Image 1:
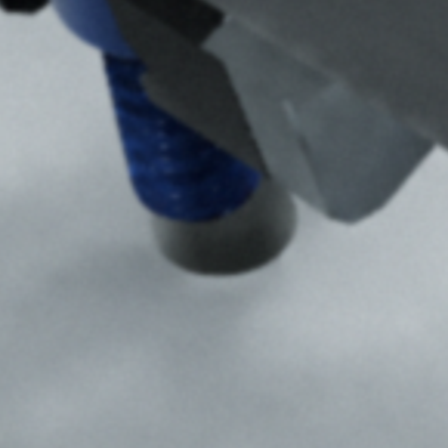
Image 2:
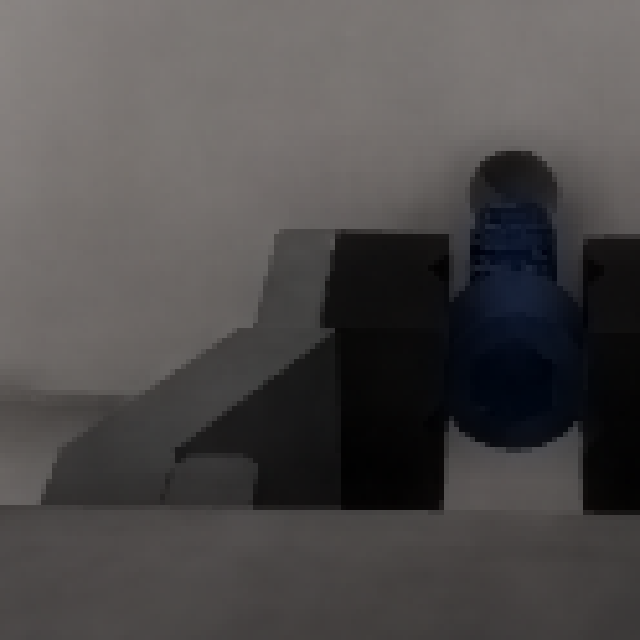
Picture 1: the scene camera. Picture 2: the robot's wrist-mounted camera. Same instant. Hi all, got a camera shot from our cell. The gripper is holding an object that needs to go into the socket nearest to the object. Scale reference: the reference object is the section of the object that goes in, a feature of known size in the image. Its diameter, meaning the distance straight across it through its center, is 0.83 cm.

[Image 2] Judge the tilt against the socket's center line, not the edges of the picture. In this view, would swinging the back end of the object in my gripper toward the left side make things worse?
No
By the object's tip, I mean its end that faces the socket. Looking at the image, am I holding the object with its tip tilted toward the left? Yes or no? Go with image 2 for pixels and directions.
Yes
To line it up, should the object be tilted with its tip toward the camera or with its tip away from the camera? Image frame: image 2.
Tilt it 7° with its tip away from the camera.
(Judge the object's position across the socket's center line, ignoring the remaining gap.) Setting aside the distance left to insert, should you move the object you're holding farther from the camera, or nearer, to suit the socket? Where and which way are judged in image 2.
Nearer
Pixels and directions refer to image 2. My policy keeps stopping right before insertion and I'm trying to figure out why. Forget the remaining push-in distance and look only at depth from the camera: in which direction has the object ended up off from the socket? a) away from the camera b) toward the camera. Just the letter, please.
a
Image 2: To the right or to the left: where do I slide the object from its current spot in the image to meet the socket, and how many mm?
To the left, 0.7 mm
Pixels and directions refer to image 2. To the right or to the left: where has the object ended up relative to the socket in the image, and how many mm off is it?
To the right, 0.7 mm
